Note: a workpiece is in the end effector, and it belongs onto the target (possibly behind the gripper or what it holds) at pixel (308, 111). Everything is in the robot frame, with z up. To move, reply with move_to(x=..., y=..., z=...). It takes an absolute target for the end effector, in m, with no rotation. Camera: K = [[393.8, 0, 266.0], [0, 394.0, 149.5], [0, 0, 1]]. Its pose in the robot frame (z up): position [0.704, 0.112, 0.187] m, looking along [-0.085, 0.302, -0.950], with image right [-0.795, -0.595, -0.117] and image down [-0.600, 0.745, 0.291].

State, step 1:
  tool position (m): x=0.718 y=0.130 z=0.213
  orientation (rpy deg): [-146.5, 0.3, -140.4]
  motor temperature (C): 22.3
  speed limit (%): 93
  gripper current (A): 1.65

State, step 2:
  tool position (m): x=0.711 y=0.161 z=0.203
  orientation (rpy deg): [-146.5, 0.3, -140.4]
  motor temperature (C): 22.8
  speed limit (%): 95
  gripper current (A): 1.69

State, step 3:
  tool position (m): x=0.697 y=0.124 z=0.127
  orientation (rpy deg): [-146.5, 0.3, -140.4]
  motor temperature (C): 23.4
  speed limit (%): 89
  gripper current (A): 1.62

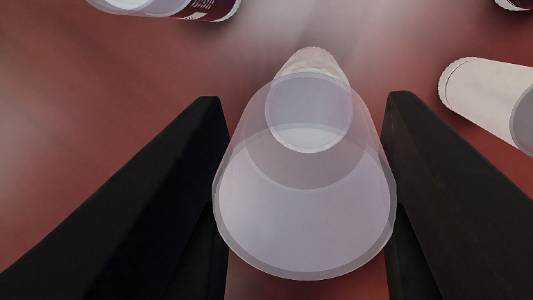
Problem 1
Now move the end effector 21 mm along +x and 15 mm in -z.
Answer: move_to(x=0.718, y=0.124, z=0.112)
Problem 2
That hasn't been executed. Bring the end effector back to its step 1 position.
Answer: move_to(x=0.718, y=0.130, z=0.213)
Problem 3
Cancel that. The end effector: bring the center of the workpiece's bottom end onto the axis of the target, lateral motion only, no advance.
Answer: move_to(x=0.697, y=0.124, z=0.127)
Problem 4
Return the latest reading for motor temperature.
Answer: 23.4 C
